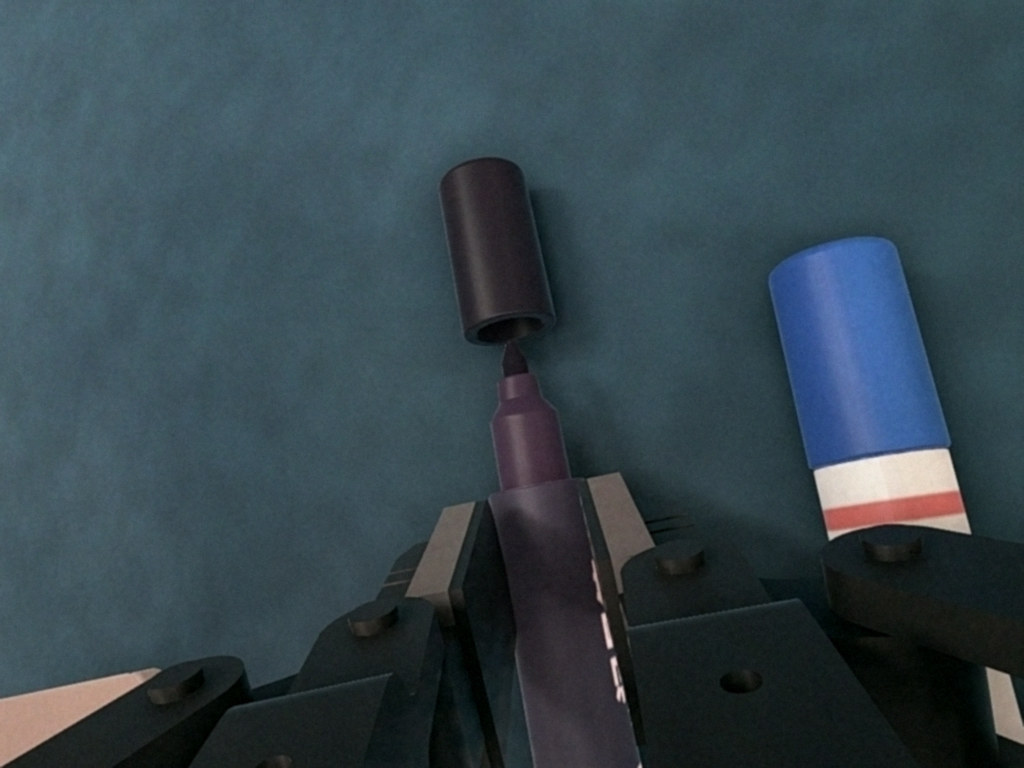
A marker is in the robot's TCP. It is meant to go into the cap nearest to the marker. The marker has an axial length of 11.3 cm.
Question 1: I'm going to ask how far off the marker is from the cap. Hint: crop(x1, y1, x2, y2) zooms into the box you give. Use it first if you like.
crop(340, 260, 600, 520)
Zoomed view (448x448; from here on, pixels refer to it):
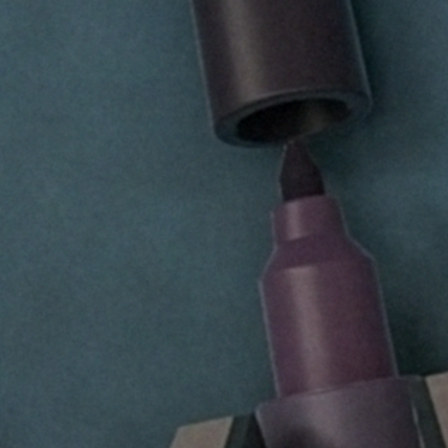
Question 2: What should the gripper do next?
Swing the marker's back end 4 deg nearer to the camera, pivoting on its leading end. Shift the marker 7.8 mm further from the camera. Then slide it straight in.
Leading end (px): [293, 142]
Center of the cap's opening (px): [292, 121]
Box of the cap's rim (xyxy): [235, 98, 349, 141]
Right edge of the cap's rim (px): [350, 110]
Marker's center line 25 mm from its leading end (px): [338, 385]
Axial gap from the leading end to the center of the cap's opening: 4.9 mm
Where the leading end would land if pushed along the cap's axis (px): [285, 97]
